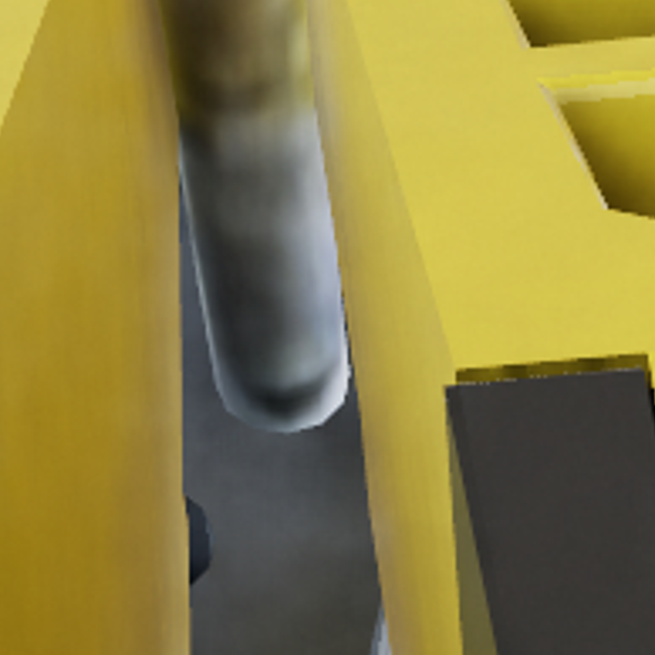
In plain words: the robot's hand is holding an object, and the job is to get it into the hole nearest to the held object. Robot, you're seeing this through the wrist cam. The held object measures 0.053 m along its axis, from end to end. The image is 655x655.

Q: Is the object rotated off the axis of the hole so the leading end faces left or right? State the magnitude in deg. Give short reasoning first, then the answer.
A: Leading end at (282, 379)
20 mm back along its center line: (246, 110)
If it were straight, that would be at (253, 109)
The difference has a component of 7.1 px left
At about 24.46 px/mm, that's 7.1 / 24.46 = 0.3 mm
Its back end leans asin(0.3 / 20) = 1° that way, so its leading end points right
Final answer: 1 degree right
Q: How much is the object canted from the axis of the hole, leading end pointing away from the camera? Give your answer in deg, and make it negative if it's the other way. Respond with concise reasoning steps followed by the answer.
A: Leading end at (282, 379)
20 mm back along its center line: (246, 110)
If it were straight, that would be at (253, 109)
The difference has a component of 0.0 px away from the camera
At about 19.06 px/mm, that's 0.0 / 19.06 = 0.0 mm
Its back end leans asin(0.0 / 20) = 0° that way
Final answer: 0
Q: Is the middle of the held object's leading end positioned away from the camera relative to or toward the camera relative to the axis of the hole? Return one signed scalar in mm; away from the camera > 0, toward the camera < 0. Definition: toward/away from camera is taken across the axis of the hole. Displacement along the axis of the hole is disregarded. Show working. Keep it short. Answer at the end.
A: Leading end at (282, 379), hole at (144, 542)
Gap along the axis ≈ 9.4 mm
Pushed straight in, it lands at (293, 485)
Its miss has a component of 34.4 px away from the camera
Scale that way ≈ 17.68 px/mm
Offset = 34.4 / 17.68 = 1.9 mm
Final answer: 1.9
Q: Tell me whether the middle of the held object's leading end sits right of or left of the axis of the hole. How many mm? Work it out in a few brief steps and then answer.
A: Leading end at (282, 379), hole at (144, 542)
Gap along the axis ≈ 9.4 mm
Pushed straight in, it lands at (293, 485)
Its miss has a component of 155.2 px right
Scale that way ≈ 20.6 px/mm
Offset = 155.2 / 20.6 = 7.5 mm
Final answer: 7.5 mm right
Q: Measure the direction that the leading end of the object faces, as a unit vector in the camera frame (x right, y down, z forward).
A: [0.12, 0.59, 0.80]
